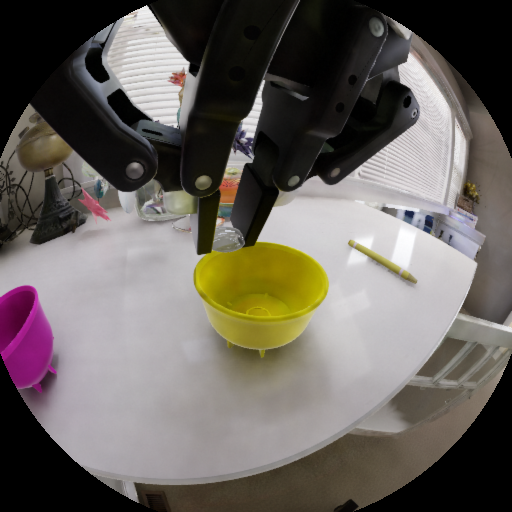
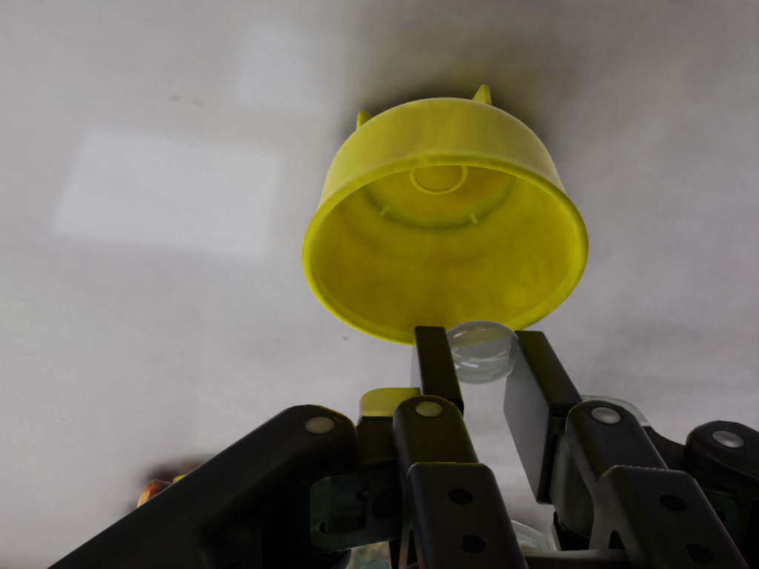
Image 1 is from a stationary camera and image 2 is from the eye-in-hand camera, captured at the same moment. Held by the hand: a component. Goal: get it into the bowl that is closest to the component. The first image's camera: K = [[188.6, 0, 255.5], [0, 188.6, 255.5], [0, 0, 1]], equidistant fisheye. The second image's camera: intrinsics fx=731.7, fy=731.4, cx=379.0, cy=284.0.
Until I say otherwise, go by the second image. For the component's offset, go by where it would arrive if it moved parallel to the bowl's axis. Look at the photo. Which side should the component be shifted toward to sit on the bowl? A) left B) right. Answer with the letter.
A
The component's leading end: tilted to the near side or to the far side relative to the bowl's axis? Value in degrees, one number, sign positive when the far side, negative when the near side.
4
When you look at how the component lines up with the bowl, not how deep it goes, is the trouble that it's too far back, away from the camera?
Yes
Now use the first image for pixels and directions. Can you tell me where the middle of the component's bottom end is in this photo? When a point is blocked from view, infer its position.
(225, 244)
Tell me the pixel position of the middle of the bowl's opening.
(262, 268)
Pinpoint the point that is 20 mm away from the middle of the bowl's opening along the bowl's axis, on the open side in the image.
(265, 225)
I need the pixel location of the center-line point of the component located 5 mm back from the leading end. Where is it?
(225, 235)
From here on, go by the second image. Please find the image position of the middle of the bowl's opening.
(443, 268)
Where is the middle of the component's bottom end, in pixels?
(477, 342)
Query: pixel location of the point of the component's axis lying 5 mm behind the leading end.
(479, 359)
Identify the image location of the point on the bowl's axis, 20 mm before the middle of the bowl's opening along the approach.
(447, 346)
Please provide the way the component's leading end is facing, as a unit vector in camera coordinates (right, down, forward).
[0.01, -0.73, 0.68]
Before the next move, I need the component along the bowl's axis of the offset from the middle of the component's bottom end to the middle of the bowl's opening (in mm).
4.1 mm
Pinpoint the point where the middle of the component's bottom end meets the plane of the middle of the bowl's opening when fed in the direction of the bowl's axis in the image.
(476, 327)
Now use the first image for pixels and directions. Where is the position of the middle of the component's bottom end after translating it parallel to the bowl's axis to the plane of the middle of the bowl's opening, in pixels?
(225, 252)
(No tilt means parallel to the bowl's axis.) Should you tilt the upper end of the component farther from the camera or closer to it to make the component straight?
farther
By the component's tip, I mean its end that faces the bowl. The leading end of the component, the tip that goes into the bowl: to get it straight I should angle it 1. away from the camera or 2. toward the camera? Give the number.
2
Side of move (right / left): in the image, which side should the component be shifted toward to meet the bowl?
Right
